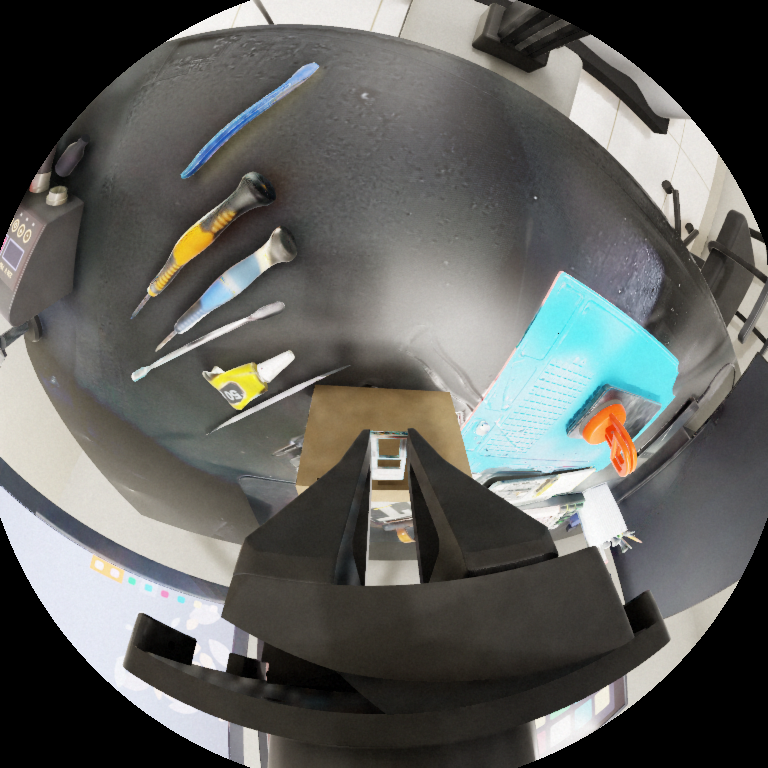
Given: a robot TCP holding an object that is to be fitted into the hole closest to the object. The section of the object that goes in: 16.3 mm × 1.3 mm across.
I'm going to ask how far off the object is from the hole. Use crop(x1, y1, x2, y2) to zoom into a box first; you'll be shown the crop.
crop(320, 420, 430, 530)
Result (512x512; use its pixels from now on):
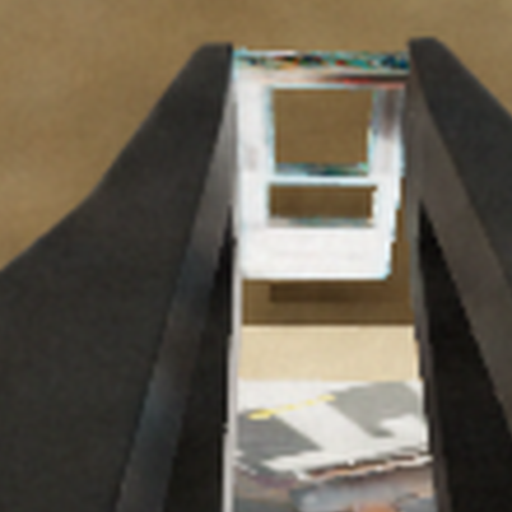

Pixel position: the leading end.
(313, 274)

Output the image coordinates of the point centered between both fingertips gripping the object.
(319, 93)

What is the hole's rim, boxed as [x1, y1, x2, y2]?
[268, 283, 416, 304]

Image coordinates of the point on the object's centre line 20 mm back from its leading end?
(320, 173)

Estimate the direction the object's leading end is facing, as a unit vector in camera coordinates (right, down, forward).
[-0.03, 0.76, 0.65]

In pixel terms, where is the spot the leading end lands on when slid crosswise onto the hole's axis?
(356, 245)

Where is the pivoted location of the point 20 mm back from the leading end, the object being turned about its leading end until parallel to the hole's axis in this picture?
(336, 177)

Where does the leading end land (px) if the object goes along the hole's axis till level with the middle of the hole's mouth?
(301, 322)

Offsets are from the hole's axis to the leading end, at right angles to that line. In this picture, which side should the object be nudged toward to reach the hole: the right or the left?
It should be nudged toward the right.

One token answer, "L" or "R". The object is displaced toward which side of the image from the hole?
L

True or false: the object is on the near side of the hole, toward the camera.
True

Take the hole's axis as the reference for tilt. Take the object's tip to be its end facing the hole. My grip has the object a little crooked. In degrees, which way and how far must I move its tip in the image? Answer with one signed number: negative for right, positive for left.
4°

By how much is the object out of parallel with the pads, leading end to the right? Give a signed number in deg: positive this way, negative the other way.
-2
